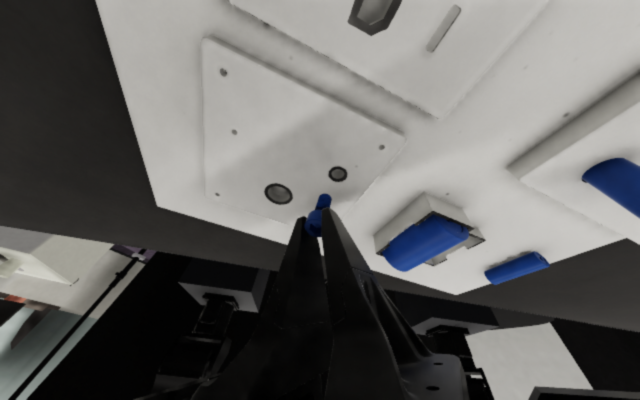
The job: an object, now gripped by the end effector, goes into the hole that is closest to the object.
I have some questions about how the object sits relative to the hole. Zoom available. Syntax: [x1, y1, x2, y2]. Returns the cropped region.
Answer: [270, 150, 370, 250]
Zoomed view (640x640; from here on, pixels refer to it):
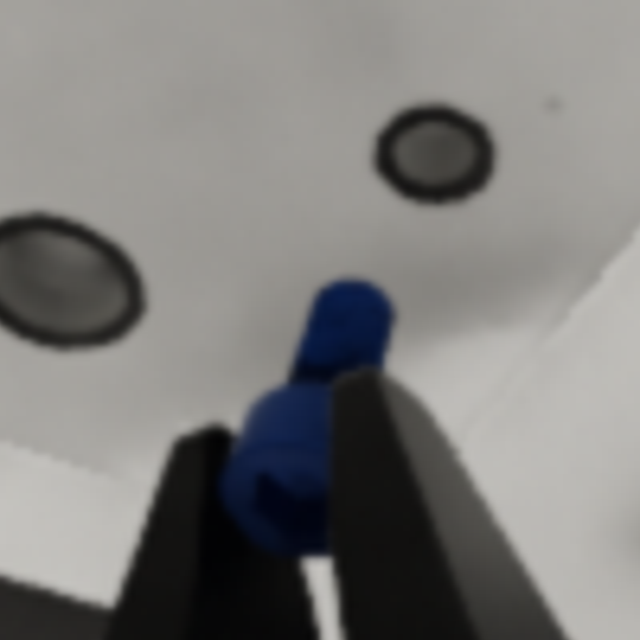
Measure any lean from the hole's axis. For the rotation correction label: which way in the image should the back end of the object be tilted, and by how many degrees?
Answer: Right, 6°
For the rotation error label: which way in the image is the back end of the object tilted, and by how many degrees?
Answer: Left, 6°
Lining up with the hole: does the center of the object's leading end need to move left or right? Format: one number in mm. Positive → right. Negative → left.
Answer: +7
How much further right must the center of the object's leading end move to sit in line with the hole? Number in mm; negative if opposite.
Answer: +7
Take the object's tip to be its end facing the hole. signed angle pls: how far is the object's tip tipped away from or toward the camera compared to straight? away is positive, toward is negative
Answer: +10°
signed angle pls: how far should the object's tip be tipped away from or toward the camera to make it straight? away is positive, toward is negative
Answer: -10°
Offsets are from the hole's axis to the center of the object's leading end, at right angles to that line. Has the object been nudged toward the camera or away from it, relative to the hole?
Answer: Away from it
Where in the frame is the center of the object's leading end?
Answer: (354, 310)
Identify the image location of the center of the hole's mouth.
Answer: (434, 156)
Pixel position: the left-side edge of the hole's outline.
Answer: (392, 154)
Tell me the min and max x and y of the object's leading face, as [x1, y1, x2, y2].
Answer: [313, 275, 394, 343]
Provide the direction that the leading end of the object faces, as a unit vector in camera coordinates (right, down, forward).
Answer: [0.18, -0.55, 0.82]
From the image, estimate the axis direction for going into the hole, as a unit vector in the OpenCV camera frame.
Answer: [0.09, -0.70, 0.71]
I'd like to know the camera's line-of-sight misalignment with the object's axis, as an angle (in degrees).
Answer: 34
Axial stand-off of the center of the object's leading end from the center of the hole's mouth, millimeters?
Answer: 16 mm
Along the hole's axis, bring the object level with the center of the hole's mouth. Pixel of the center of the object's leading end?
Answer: (363, 207)
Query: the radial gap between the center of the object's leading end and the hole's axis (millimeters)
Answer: 10
